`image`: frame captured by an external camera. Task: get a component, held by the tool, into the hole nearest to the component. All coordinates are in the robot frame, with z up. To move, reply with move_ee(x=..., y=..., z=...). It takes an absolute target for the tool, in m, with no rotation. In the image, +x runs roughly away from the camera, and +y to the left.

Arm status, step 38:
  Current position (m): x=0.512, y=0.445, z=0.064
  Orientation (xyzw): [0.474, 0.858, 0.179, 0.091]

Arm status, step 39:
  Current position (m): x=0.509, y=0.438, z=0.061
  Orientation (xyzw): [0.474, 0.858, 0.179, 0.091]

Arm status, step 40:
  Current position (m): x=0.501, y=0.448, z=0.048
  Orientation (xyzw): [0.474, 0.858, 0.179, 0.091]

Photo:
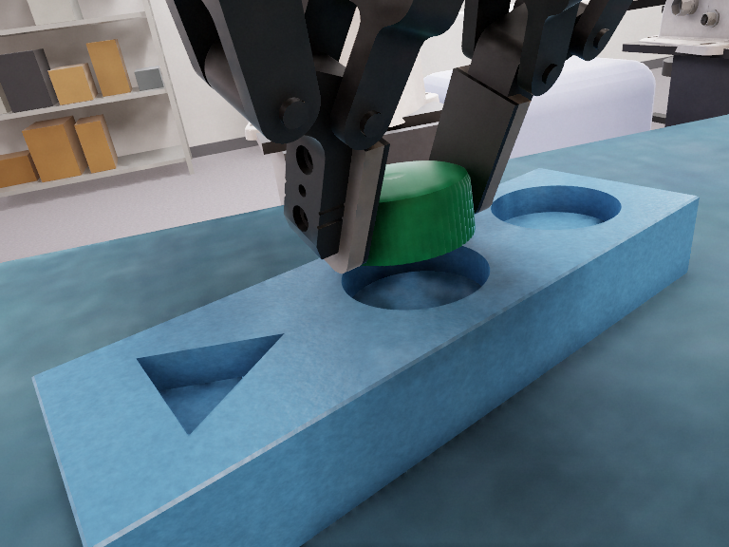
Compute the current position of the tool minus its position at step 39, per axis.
x=-0.008, y=0.010, z=-0.013
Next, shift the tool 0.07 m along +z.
move_ee(x=0.501, y=0.448, z=0.118)
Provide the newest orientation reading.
[0.474, 0.858, 0.179, 0.091]
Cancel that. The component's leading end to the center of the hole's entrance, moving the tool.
move_ee(x=0.497, y=0.446, z=0.038)
